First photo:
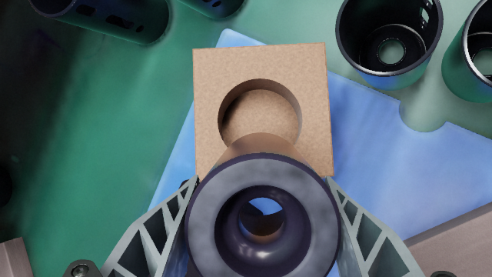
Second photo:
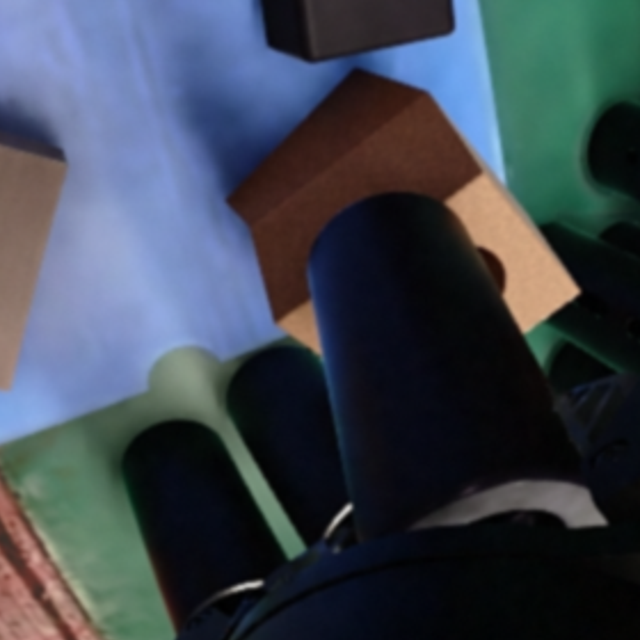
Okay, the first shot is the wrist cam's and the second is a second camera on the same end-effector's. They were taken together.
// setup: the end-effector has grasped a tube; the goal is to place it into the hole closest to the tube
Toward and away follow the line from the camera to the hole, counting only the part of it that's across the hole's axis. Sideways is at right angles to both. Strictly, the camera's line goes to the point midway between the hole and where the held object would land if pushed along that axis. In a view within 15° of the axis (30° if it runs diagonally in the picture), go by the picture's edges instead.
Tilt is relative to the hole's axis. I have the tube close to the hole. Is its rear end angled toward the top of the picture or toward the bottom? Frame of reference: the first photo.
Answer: Bottom
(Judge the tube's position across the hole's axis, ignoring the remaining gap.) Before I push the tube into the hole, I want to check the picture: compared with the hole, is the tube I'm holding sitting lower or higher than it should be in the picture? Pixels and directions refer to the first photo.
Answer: lower
